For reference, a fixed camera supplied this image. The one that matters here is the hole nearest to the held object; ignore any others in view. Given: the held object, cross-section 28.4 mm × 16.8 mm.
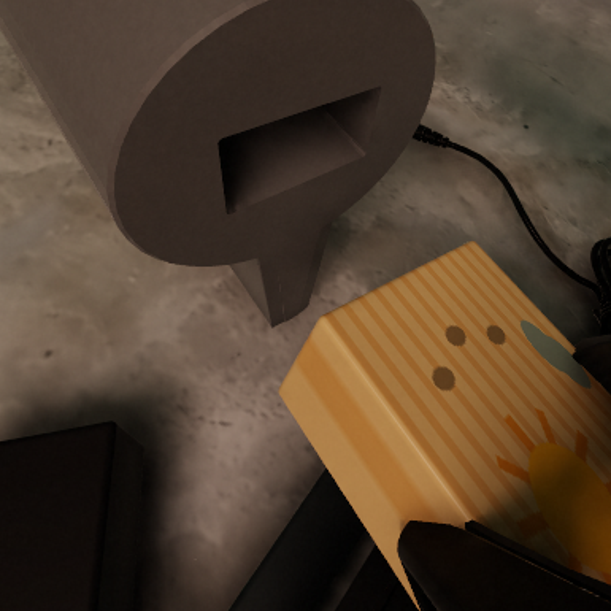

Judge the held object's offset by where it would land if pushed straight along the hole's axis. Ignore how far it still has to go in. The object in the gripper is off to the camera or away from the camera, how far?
To the camera, 7 mm.
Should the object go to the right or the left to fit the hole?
It should go to the right.
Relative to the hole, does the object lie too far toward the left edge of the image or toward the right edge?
It lies too far toward the left edge.
